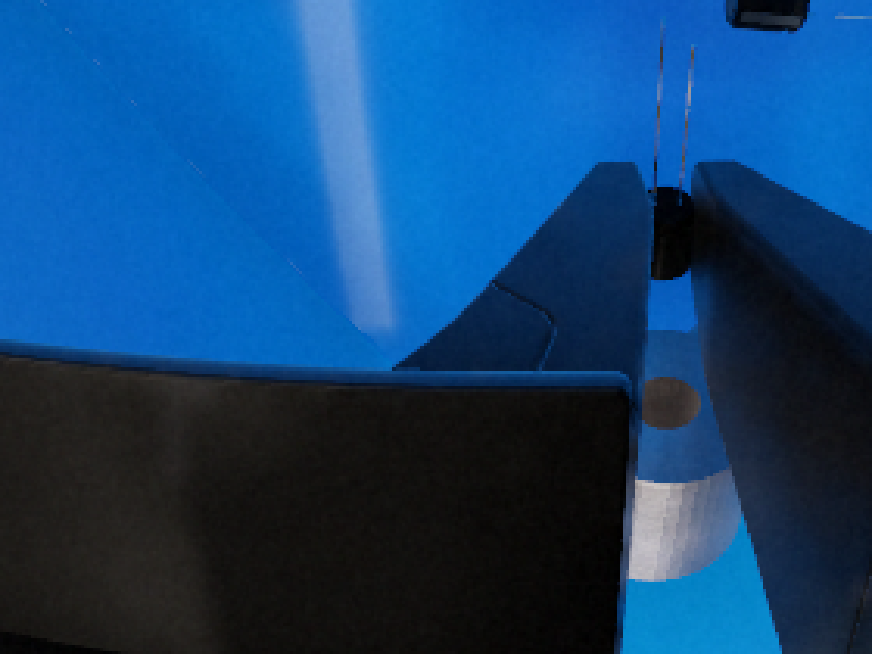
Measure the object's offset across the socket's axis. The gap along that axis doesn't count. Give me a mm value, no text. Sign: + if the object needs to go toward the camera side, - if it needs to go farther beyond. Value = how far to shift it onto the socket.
5.2
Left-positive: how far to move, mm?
-2.4 mm
